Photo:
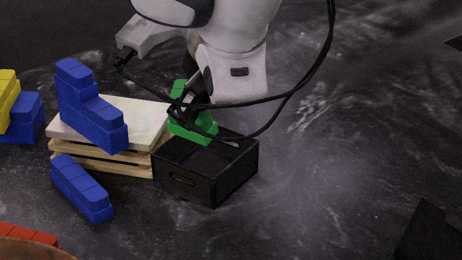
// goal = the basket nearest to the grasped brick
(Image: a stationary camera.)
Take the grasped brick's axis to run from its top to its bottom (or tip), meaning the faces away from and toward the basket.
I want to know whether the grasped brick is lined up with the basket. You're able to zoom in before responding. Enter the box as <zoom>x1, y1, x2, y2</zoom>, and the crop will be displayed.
<zoom>100, 70, 290, 260</zoom>
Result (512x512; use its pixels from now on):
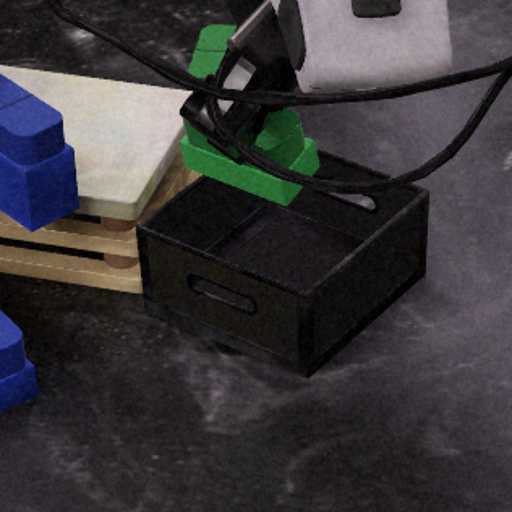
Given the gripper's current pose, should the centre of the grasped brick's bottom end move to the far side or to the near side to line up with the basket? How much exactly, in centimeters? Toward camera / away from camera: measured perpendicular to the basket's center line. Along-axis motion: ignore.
Far side, 1.53 cm
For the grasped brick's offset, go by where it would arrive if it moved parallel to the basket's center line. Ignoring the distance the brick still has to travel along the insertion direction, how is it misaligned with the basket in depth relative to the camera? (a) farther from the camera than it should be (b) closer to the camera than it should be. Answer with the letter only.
b
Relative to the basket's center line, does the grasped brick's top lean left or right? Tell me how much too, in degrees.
Left, 8 deg
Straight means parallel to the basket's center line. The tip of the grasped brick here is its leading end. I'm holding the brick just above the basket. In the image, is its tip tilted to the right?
Yes
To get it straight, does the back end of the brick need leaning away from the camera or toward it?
Away from the camera
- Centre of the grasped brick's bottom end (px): (252, 166)
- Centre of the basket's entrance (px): (284, 208)
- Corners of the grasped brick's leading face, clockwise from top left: (219, 128), (320, 165), (286, 207), (185, 167)
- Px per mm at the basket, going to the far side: 1.1
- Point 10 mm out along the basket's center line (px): (283, 192)
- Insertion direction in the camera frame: [0.02, 0.83, 0.56]
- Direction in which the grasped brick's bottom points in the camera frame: [0.14, 0.69, 0.71]
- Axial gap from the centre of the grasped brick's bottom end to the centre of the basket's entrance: 3.69 cm
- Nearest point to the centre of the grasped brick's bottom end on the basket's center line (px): (281, 148)
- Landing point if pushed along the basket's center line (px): (255, 226)
